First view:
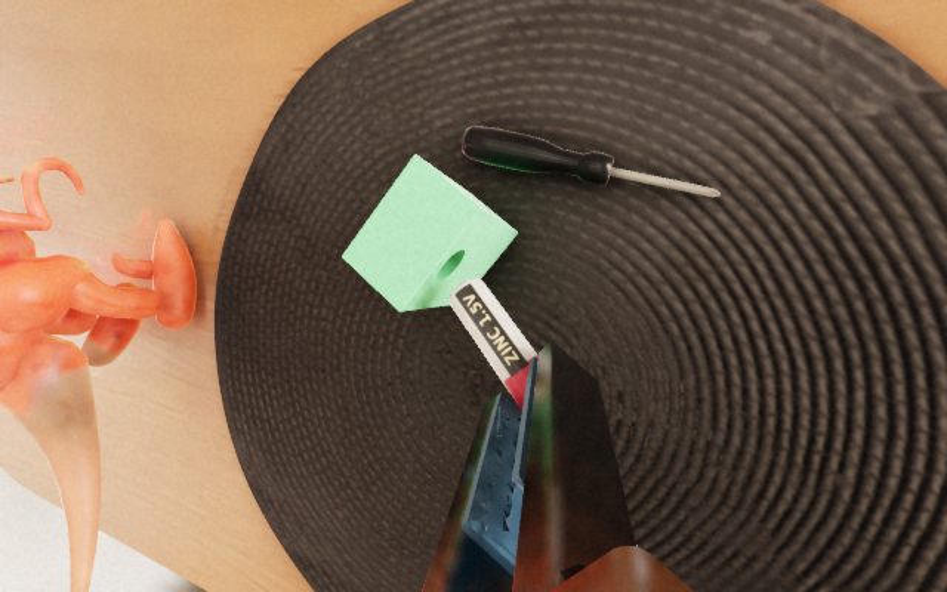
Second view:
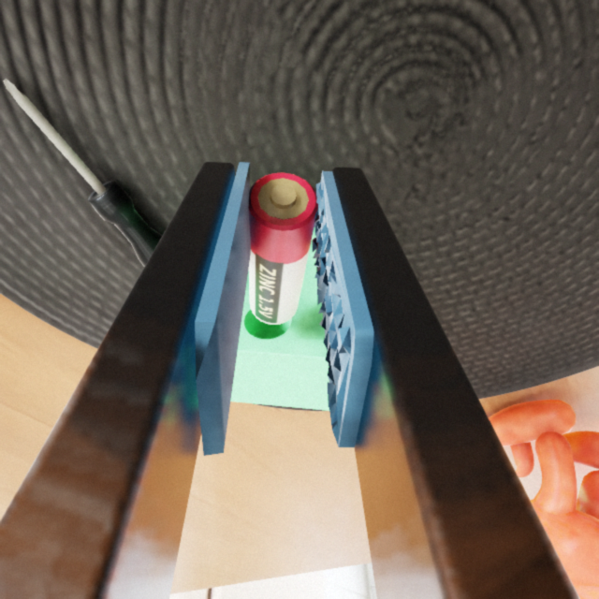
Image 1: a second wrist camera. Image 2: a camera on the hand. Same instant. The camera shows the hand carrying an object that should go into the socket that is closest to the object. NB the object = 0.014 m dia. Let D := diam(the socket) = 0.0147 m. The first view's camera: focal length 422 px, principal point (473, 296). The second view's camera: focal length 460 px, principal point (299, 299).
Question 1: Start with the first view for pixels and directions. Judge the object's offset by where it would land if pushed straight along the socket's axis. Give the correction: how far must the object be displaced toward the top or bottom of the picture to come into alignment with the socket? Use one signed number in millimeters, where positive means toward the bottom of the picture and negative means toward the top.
-3.2 mm

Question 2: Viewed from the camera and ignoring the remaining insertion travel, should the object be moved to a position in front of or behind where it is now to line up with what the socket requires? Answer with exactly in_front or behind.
behind

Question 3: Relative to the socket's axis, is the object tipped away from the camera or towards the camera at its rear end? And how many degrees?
Towards, 15°

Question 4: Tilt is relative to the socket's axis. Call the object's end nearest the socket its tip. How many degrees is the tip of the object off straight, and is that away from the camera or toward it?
15°, away from the camera

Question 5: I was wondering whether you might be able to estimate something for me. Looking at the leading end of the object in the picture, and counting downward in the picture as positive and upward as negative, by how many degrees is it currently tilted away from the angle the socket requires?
-11°

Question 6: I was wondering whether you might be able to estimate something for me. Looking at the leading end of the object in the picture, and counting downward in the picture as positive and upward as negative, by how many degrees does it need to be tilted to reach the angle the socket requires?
+11°
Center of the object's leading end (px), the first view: (464, 290)
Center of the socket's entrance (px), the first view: (450, 265)
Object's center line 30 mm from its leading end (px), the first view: (512, 358)
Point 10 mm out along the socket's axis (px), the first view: (471, 283)
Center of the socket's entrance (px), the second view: (267, 320)
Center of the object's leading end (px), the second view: (273, 303)
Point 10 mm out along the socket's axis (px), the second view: (265, 298)
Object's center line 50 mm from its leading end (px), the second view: (283, 196)
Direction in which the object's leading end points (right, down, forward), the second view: [-0.09, 0.43, 0.90]
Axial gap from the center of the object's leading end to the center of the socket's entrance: 10.2 mm
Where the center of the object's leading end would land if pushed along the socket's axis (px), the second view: (275, 326)
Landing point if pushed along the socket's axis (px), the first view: (443, 271)
